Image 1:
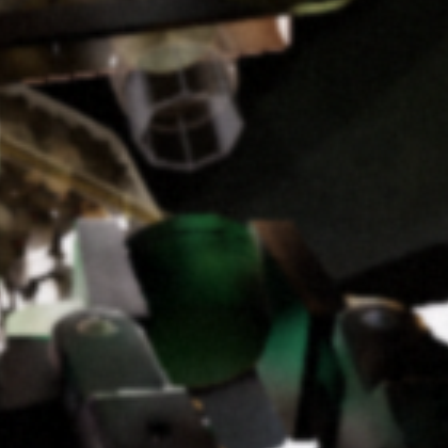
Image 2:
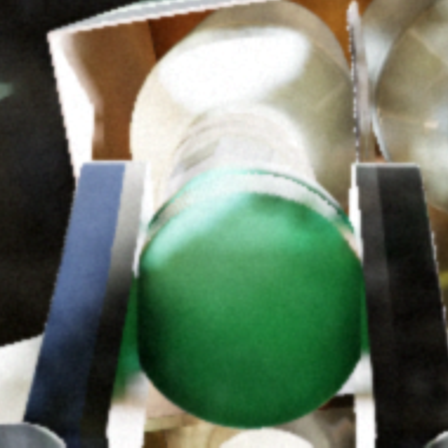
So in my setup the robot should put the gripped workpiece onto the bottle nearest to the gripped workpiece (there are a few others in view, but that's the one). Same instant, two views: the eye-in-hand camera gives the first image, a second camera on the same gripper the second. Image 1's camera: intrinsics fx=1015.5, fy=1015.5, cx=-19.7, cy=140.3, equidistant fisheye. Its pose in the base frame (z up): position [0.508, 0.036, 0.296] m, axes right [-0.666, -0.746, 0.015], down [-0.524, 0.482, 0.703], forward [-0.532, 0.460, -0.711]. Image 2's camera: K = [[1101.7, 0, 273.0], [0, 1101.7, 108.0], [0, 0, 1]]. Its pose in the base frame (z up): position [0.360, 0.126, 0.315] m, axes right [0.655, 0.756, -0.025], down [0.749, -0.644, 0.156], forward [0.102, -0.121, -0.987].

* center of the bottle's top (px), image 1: (187, 132)
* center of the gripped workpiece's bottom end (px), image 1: (185, 261)
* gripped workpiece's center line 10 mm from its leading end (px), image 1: (192, 310)
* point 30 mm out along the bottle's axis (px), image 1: (215, 258)
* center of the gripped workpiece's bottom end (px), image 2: (251, 266)
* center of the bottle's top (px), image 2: (228, 224)
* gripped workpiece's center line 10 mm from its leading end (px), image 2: (249, 293)
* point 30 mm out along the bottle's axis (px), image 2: (211, 292)
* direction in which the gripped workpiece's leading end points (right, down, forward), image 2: [0.00, -0.15, 0.99]
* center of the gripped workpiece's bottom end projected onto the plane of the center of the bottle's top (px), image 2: (260, 206)
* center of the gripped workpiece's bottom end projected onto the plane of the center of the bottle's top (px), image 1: (162, 142)
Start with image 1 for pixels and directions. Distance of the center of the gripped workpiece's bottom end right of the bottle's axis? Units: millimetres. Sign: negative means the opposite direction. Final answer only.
-5.0
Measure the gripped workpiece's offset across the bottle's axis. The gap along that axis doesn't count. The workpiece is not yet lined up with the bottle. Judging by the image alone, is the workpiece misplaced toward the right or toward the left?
Toward the left
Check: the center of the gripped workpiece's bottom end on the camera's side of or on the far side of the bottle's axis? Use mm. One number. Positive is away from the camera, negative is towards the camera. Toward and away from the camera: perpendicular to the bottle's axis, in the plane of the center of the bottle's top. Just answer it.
1.4
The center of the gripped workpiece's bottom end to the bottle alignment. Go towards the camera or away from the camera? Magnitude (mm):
1.4 mm towards
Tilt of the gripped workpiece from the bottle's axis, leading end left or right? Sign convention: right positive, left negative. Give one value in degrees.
2
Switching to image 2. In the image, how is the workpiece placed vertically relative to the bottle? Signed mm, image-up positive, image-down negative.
+2.6 mm
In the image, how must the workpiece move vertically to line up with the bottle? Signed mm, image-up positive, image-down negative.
-2.6 mm
